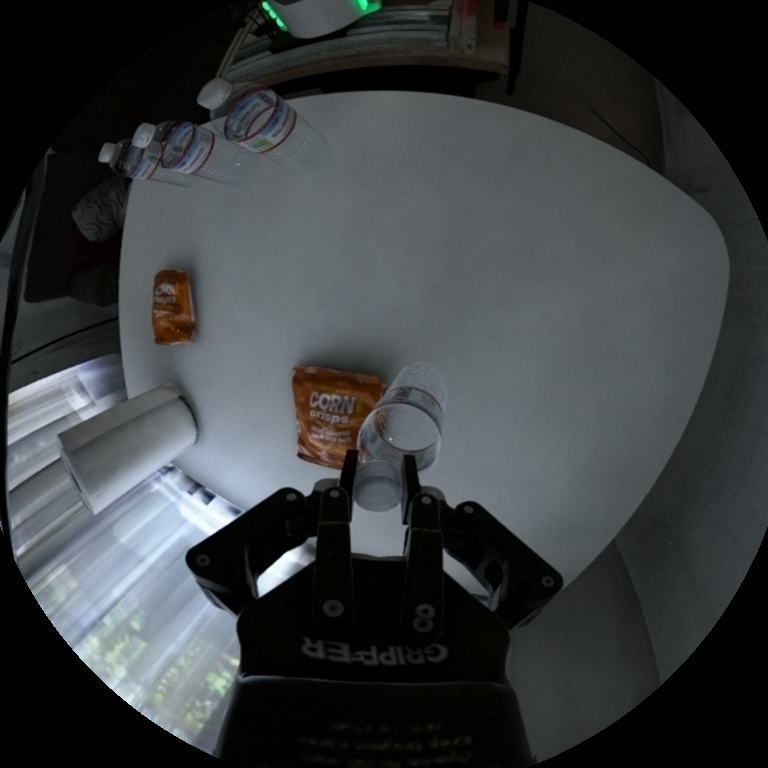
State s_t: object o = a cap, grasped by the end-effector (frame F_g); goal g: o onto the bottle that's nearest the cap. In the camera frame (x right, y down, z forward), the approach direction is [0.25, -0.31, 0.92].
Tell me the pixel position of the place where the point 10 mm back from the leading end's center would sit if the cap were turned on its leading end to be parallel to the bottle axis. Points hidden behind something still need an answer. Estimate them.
[372, 489]
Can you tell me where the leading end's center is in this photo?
[377, 479]
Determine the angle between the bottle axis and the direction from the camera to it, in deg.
39
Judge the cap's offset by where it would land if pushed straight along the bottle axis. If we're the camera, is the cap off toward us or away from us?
toward us
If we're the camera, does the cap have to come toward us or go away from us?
away from us
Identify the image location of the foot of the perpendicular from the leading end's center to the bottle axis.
[378, 493]
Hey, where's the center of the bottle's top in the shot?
[387, 471]
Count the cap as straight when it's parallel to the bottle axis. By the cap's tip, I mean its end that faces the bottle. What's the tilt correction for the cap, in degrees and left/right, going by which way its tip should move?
15° right
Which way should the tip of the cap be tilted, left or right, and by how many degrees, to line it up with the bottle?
Right, 15 degrees
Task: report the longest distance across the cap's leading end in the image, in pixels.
49
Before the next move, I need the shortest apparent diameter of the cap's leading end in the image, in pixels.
38
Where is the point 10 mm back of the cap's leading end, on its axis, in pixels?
[377, 490]
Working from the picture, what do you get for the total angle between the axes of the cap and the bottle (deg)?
16
